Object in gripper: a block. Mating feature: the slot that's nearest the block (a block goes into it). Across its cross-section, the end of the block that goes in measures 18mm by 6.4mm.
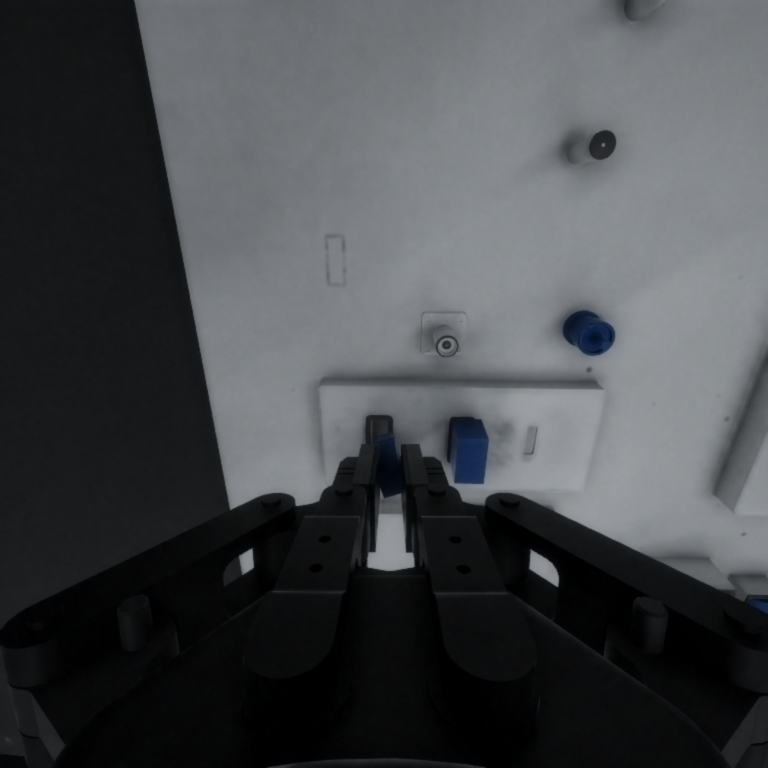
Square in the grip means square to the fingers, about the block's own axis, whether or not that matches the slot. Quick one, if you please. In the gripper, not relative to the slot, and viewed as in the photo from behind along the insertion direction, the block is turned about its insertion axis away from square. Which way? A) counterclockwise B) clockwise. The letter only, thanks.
A
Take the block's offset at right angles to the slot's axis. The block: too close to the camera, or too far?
Too far
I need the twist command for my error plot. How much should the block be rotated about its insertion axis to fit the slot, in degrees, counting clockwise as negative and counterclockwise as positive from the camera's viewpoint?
-19°
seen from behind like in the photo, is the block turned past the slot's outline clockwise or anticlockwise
anticlockwise
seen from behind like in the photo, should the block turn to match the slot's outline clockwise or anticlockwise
clockwise
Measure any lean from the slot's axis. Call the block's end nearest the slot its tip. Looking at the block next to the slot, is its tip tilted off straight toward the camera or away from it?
Its tip is tilted off away from the camera.
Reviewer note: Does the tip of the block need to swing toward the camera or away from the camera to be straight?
The tip needs to swing 10° toward the camera.
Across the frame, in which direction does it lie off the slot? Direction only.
right
